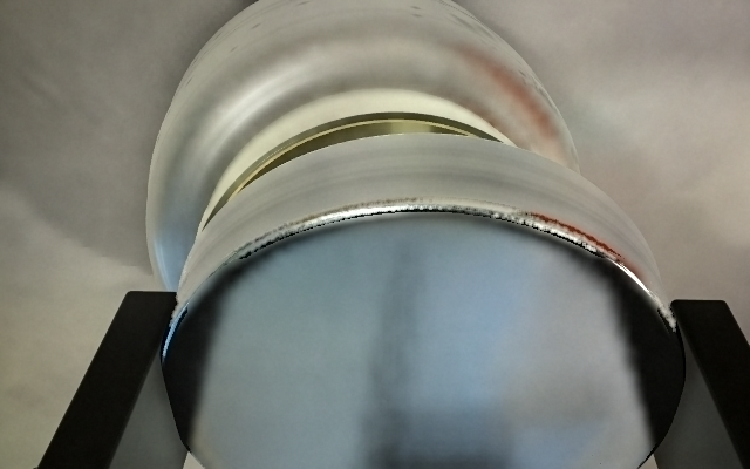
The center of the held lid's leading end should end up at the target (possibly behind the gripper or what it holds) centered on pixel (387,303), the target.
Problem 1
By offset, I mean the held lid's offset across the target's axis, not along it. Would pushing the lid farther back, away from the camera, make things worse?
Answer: No
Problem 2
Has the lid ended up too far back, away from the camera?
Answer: No
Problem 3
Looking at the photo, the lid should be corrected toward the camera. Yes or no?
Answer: No
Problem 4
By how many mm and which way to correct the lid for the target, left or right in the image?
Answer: 2.9 mm left
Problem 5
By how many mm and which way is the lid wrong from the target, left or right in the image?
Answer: 2.9 mm right
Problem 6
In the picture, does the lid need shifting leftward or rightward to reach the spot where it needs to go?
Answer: It needs shifting leftward.
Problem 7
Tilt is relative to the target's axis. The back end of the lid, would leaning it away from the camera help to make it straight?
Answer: No
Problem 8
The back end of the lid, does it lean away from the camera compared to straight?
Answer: Yes
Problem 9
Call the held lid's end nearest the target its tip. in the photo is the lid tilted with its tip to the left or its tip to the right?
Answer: right
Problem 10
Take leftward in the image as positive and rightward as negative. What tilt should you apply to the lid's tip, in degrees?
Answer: 11°
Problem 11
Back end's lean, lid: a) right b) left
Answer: b
